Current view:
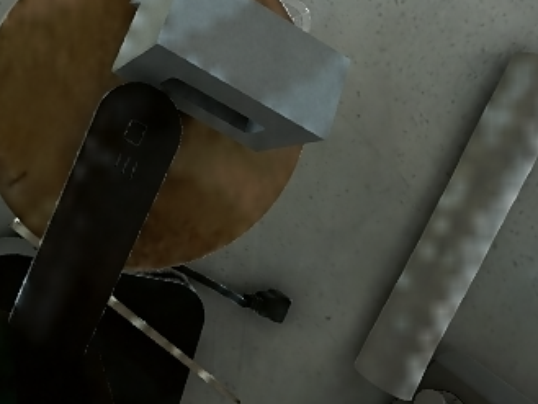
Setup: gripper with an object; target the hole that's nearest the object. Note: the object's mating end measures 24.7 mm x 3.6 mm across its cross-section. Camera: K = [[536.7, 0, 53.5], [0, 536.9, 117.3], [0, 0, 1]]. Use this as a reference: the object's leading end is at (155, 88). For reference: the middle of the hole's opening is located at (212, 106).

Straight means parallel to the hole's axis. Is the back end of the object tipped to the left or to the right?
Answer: left
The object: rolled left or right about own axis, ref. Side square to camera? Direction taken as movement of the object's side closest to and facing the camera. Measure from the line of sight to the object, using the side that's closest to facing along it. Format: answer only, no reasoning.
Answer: Right
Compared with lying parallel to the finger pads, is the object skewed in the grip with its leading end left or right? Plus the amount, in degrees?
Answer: Right, 2 degrees
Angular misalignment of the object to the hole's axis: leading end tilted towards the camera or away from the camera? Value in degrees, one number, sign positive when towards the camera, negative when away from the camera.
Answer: 3
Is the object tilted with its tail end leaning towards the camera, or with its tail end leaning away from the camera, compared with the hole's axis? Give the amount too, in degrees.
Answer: Away, 3 degrees
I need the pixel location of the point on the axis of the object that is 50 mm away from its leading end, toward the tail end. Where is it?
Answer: (78, 263)
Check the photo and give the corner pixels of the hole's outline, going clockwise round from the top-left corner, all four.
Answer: (157, 83), (174, 75), (268, 129), (247, 134)
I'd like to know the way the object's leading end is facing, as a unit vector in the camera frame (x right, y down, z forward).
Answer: [0.42, -0.88, 0.22]
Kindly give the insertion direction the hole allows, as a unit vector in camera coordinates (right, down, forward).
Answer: [0.40, -0.87, 0.28]
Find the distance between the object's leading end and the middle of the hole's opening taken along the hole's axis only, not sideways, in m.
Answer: 0.001 m
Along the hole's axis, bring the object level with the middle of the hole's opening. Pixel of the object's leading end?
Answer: (156, 85)
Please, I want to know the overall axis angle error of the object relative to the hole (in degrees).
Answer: 4 degrees
